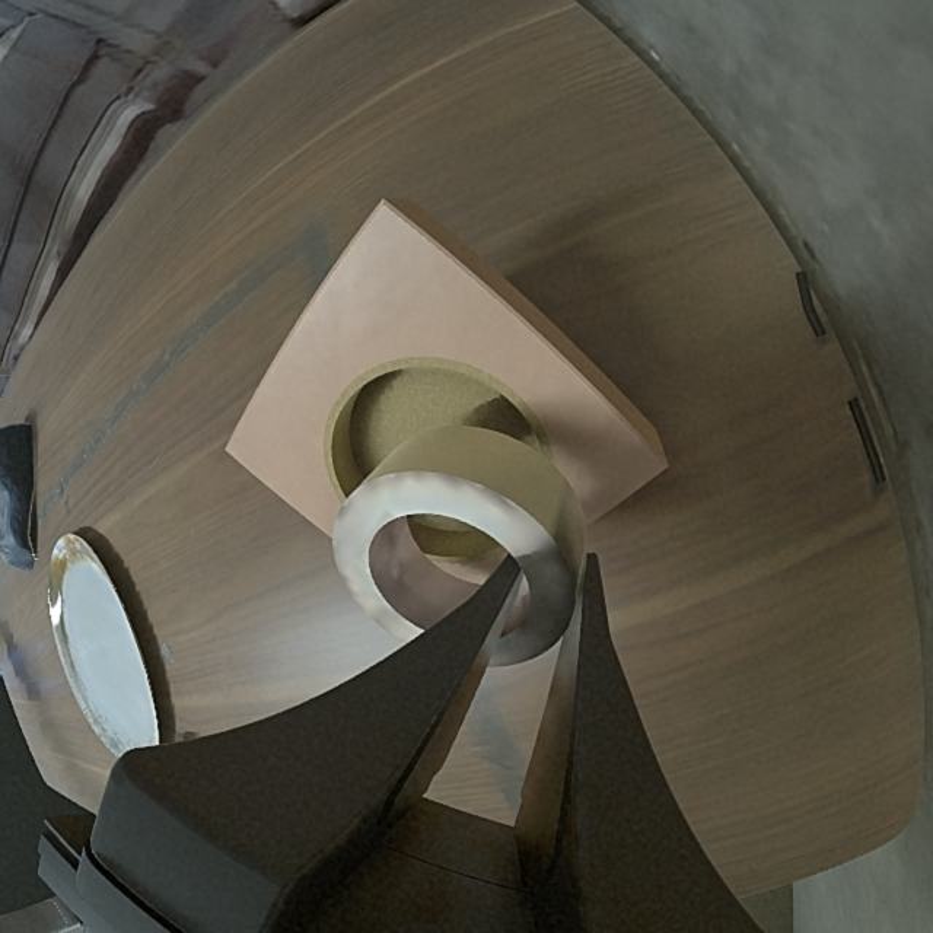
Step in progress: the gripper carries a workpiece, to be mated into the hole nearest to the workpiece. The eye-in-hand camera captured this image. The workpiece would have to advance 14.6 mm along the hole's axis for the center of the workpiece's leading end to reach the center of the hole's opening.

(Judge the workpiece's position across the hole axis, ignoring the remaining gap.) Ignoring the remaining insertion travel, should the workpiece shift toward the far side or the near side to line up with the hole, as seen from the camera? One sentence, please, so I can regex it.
It should shift toward the near side.

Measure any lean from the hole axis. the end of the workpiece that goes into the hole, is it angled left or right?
right

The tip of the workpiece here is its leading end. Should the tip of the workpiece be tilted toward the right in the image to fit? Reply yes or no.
no
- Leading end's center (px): (474, 529)
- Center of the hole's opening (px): (433, 472)
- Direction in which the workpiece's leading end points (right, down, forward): [0.31, -0.47, 0.83]
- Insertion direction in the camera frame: [0.18, -0.51, 0.84]
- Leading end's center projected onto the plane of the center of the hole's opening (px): (481, 502)
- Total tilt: 8 degrees
